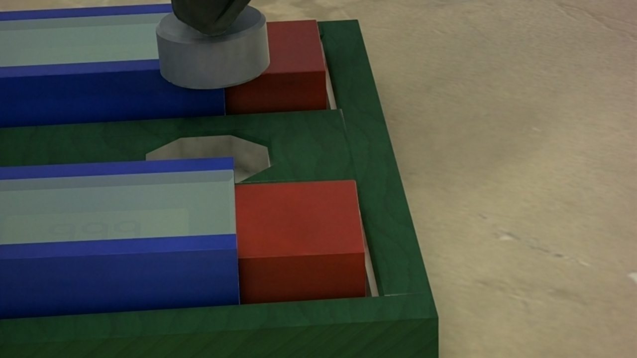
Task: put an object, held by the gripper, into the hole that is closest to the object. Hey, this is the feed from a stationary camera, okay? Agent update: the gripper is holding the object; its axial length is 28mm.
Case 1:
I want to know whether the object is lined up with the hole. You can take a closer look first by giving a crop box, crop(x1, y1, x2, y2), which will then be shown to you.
crop(110, 0, 350, 240)
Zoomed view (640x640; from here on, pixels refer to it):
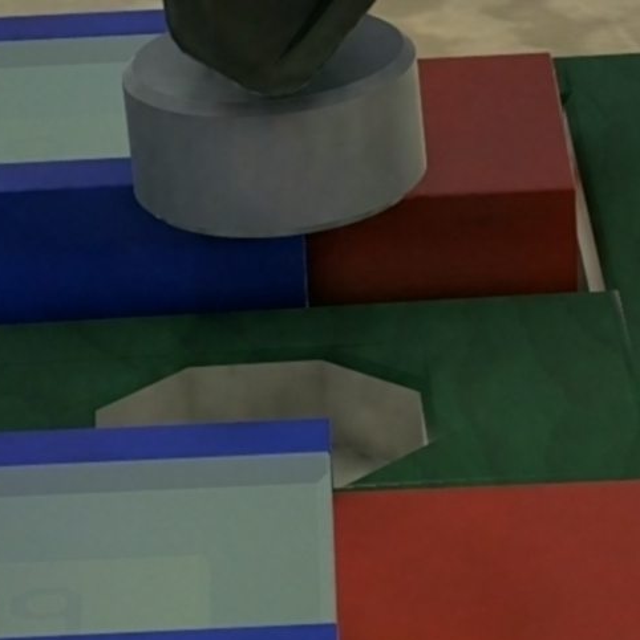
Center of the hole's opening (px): (260, 419)
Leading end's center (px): (281, 186)
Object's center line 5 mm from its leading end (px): (276, 133)
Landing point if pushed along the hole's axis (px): (290, 372)
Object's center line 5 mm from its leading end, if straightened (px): (278, 133)
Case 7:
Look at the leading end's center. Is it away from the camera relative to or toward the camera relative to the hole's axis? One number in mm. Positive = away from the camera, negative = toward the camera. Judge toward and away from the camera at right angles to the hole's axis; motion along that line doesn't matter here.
10.0
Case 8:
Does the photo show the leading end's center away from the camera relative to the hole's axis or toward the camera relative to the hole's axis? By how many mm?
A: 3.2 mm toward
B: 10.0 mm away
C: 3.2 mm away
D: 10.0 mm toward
B
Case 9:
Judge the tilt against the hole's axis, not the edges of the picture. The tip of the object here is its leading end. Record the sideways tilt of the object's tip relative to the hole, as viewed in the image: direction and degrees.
Right, 3°
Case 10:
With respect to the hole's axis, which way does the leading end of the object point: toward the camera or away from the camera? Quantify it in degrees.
1° toward
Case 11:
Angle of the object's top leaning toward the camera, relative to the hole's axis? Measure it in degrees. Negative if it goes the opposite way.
-1
